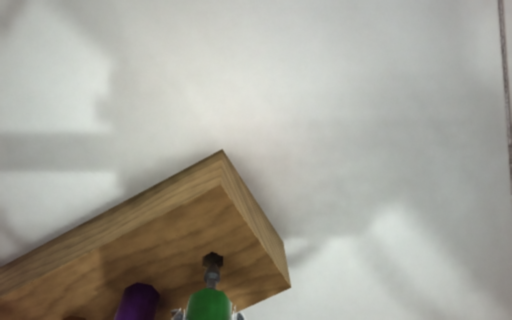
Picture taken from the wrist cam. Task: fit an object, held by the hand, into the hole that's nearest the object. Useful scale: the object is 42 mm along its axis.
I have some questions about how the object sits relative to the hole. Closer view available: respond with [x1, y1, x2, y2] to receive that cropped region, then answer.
[120, 190, 250, 320]
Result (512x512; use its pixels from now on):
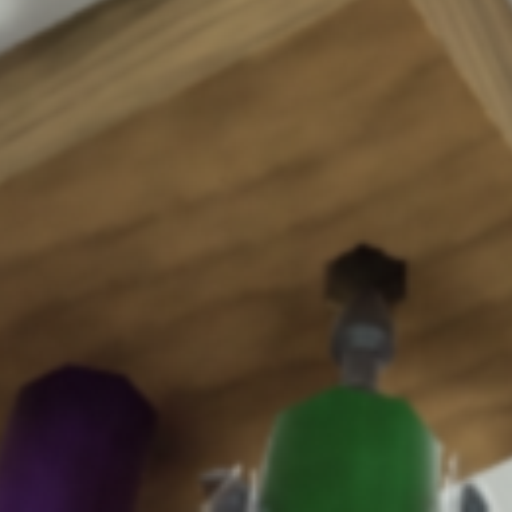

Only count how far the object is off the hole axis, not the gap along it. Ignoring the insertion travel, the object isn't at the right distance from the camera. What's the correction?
Move it farther from the camera.

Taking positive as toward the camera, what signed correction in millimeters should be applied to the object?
-2 mm

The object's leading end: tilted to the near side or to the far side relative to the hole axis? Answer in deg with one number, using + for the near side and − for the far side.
0
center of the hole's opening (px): (365, 282)
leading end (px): (367, 293)
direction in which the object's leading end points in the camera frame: [-0.03, -0.43, 0.90]
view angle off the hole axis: 39 degrees
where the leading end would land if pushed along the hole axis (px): (370, 259)
